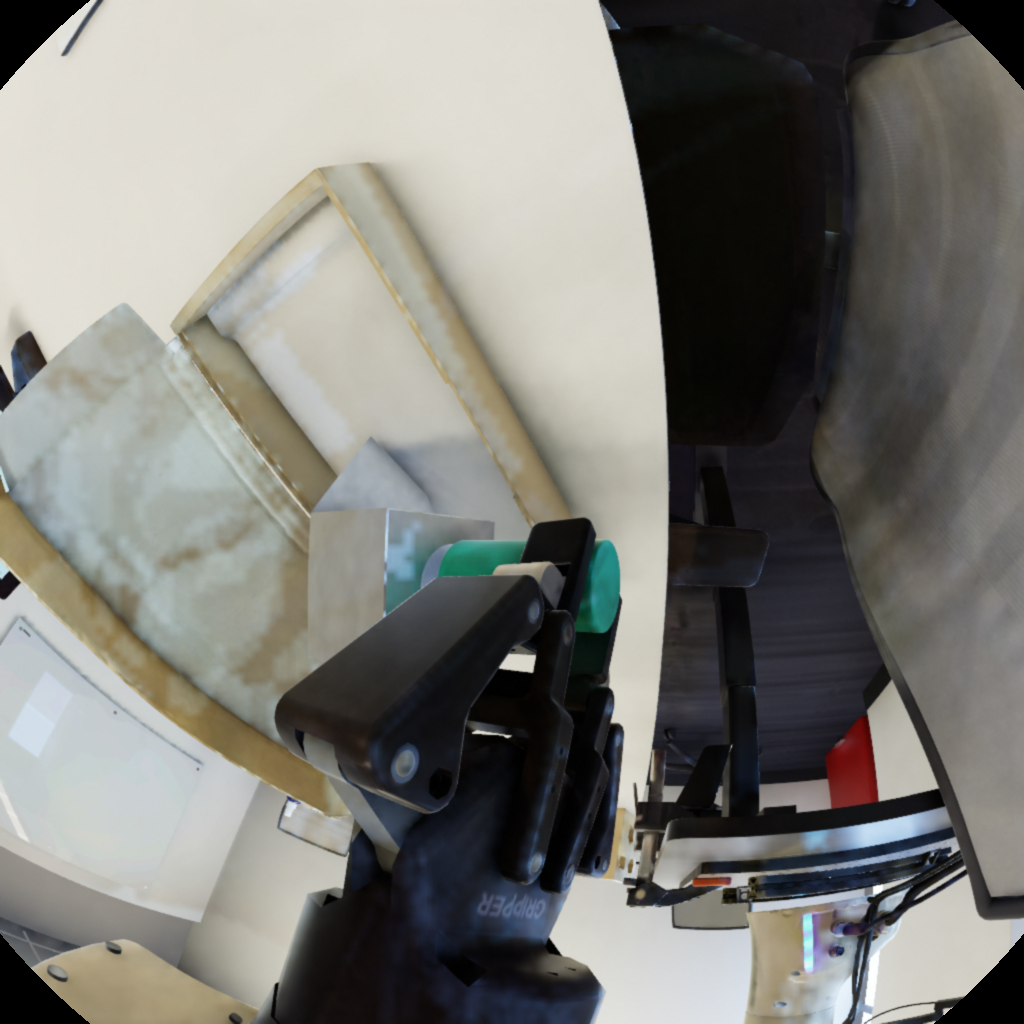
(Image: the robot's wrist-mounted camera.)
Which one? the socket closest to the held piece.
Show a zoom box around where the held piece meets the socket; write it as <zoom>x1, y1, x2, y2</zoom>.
<zoom>380, 470, 640, 730</zoom>
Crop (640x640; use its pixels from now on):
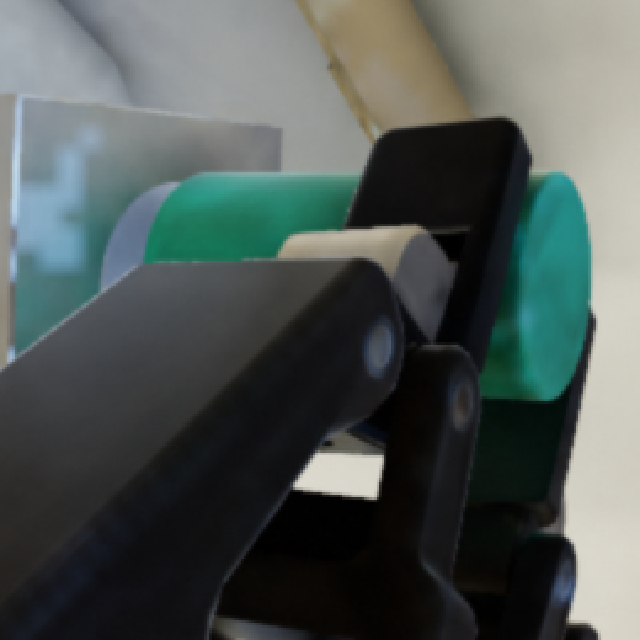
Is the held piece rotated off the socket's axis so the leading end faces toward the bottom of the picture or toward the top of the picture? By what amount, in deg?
down, 1°
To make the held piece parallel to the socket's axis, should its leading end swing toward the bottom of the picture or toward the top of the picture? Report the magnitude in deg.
up, 1°
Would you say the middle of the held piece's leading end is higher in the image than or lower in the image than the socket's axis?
higher
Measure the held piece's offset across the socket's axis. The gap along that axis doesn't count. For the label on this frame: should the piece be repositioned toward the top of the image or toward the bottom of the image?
Bottom
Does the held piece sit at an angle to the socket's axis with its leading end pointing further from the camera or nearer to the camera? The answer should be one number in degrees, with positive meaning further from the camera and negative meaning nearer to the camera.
-6
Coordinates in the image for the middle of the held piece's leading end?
(202, 270)
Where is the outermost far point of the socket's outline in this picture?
(237, 287)
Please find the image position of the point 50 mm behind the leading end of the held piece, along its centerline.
(496, 286)
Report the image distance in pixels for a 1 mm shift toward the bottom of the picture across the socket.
6.1
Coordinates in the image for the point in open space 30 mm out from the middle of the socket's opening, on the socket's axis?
(320, 295)
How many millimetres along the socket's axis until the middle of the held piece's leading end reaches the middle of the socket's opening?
7 mm
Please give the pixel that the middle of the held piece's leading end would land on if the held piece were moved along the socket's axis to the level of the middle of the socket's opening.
(173, 267)
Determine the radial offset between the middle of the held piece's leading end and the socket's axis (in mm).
2 mm
